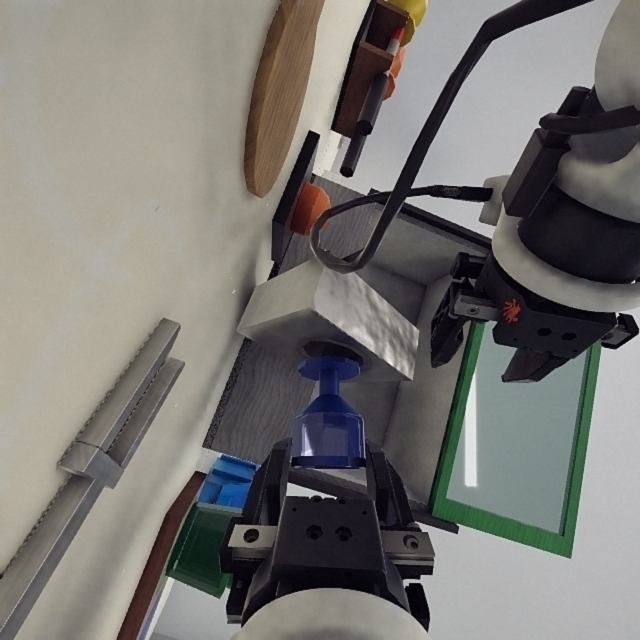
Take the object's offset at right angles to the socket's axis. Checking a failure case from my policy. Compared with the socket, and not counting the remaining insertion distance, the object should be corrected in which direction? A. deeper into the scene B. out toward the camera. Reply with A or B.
B
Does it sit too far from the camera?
Yes.
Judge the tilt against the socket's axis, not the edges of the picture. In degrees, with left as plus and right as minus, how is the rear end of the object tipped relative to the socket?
-14°
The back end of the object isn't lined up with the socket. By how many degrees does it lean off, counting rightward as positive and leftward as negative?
+14°
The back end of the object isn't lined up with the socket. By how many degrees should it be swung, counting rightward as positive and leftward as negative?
-14°
